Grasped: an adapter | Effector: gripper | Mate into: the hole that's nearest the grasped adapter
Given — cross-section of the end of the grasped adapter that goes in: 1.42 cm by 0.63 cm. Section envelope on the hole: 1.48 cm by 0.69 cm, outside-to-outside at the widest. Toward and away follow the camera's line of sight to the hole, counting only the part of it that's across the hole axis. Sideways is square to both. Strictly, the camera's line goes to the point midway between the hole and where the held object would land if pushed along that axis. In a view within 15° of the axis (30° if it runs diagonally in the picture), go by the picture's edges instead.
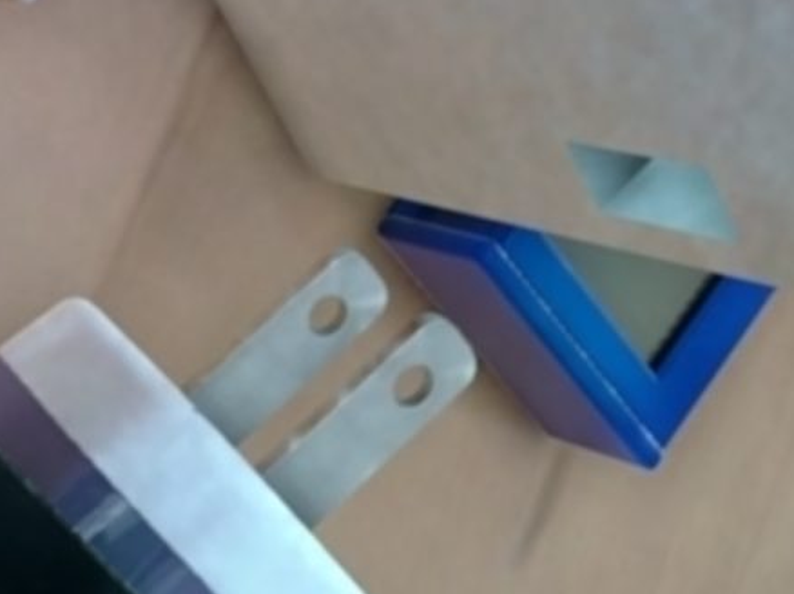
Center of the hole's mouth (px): [650, 190]
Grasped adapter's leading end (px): [413, 300]
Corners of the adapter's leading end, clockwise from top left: [345, 236], [442, 310], [485, 367], [387, 292]
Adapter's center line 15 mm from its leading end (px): [255, 446]
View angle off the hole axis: 61°
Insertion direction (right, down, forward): [0.67, -0.63, 0.39]
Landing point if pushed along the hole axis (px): [588, 135]
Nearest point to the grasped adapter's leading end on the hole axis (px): [478, 360]
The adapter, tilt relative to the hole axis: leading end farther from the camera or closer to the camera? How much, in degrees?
16° closer
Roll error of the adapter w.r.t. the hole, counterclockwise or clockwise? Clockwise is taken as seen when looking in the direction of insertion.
Clockwise
